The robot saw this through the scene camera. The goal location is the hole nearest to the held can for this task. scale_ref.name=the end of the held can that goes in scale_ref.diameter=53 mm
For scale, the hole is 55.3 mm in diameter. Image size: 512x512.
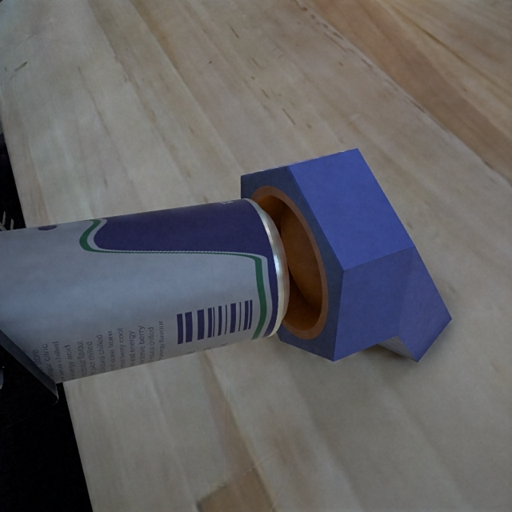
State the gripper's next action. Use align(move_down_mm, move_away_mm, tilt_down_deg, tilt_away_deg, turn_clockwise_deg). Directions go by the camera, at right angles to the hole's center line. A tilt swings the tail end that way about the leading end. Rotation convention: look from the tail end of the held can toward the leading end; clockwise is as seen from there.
align(1.2, 3.3, 8, -3, 0)
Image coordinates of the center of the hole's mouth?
[283, 263]
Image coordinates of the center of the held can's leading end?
[266, 265]
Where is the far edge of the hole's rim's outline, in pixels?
[257, 271]
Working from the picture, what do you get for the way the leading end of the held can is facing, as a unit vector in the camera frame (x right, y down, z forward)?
[0.93, -0.16, 0.33]
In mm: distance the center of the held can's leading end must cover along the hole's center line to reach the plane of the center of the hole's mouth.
8 mm
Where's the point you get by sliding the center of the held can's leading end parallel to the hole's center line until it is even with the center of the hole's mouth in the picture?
[285, 259]
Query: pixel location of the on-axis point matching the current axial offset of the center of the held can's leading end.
[264, 269]
